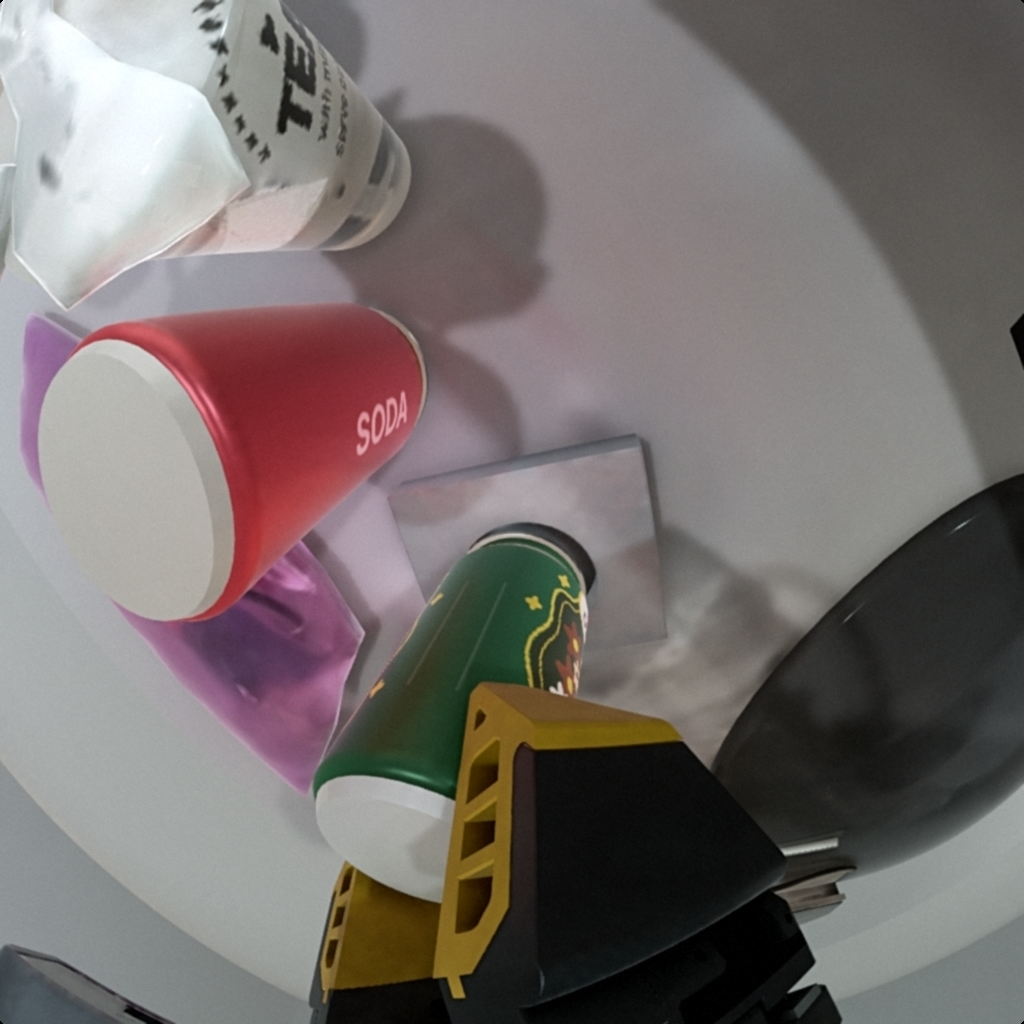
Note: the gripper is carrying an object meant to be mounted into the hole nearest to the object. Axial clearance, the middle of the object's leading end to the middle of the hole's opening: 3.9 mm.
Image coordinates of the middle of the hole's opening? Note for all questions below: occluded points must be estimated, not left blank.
x=528, y=585
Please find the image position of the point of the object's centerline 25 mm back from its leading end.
x=507, y=624
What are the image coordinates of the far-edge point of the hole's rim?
x=517, y=638
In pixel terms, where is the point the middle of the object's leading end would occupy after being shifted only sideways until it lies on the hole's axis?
x=527, y=590
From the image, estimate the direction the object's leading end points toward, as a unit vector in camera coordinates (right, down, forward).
[0.21, -0.37, 0.91]
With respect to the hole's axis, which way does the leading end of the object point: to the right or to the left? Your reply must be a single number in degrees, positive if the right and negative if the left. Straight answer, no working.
+5
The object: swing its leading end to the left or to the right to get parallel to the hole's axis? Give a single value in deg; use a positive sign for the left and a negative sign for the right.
+5
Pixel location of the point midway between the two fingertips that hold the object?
x=432, y=750
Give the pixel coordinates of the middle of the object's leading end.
x=520, y=590
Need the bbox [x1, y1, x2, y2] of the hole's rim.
[460, 522, 597, 640]
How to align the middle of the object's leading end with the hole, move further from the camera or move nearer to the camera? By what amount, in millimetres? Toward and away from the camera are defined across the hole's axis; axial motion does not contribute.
0 mm
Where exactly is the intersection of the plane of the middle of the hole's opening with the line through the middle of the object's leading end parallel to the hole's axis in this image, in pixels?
x=521, y=585
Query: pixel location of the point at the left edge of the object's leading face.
x=458, y=575
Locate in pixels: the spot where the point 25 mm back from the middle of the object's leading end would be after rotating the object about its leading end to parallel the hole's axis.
x=513, y=626
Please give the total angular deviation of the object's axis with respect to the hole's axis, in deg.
5
